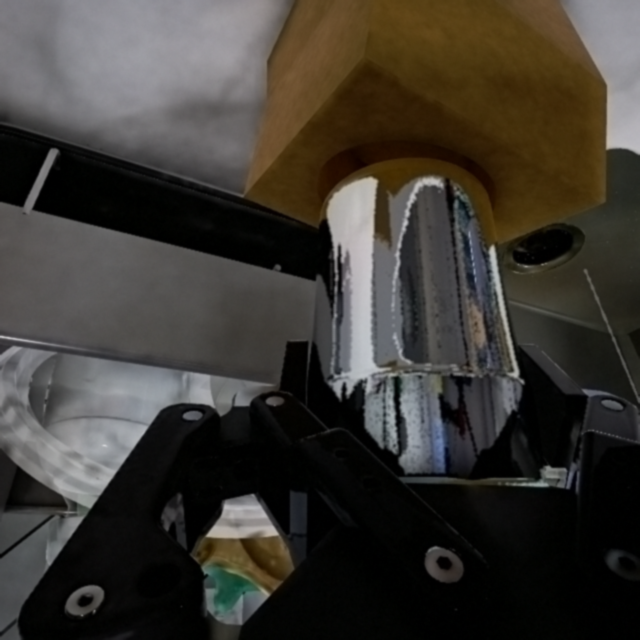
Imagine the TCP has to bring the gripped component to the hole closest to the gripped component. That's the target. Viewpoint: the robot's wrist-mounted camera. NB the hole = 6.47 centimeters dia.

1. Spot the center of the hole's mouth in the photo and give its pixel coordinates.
[403, 198]
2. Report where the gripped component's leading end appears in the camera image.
[401, 203]
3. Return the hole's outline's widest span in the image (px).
181
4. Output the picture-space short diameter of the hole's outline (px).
98
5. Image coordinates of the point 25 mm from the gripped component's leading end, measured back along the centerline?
[405, 267]
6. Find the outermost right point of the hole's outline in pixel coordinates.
[494, 208]
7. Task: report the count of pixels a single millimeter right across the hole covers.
2.8
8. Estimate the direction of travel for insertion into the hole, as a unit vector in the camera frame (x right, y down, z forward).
[0.17, -0.94, 0.29]
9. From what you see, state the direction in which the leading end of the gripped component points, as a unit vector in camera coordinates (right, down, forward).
[0.01, -0.94, 0.35]
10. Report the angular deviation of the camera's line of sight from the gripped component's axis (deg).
57
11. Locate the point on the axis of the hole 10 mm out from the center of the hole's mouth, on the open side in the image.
[400, 222]
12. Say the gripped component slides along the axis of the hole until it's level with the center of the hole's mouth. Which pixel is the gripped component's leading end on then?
[403, 190]
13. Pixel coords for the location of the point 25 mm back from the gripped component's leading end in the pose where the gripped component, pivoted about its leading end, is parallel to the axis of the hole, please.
[392, 268]
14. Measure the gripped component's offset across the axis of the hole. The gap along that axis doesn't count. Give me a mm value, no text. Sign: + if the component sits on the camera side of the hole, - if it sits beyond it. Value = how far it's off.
4.8
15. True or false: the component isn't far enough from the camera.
True
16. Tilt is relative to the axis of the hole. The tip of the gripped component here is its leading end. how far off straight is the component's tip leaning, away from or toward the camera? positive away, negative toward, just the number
+3°
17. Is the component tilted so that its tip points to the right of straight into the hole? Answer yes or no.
no
